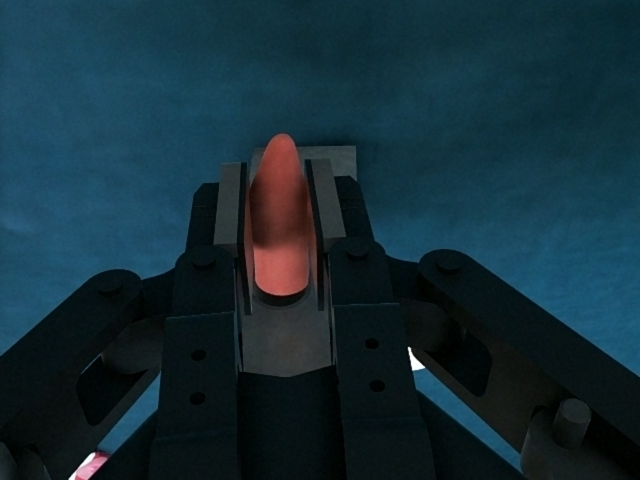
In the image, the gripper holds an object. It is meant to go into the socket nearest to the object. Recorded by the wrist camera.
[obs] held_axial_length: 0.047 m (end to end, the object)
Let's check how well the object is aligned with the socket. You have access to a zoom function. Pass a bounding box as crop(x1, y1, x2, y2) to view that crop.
crop(90, 70, 460, 440)
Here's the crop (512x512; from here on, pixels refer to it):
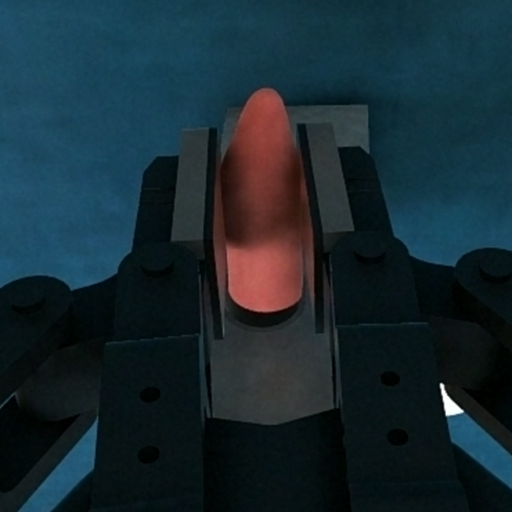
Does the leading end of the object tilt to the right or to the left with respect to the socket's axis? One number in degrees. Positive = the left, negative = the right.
6
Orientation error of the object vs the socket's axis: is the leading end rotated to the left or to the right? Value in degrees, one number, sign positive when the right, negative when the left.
-6
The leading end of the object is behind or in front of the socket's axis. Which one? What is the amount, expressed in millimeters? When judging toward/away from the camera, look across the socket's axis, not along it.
In front, 12.3 mm
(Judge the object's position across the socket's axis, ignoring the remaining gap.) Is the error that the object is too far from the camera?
No
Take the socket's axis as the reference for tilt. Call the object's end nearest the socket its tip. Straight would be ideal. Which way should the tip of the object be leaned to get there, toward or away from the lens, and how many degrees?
Away from the lens, 12°
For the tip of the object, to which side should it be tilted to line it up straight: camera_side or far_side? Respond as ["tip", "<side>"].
["tip", "far_side"]
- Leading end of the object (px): (266, 286)
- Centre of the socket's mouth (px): (262, 294)
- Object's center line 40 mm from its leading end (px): (260, 119)
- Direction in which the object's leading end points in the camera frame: [-0.01, 0.79, 0.61]
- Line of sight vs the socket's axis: 36°
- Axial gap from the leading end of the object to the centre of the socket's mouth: 19.1 mm
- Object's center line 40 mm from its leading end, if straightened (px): (243, 151)
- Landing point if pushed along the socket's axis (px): (275, 336)
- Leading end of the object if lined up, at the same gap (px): (253, 242)
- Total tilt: 13°
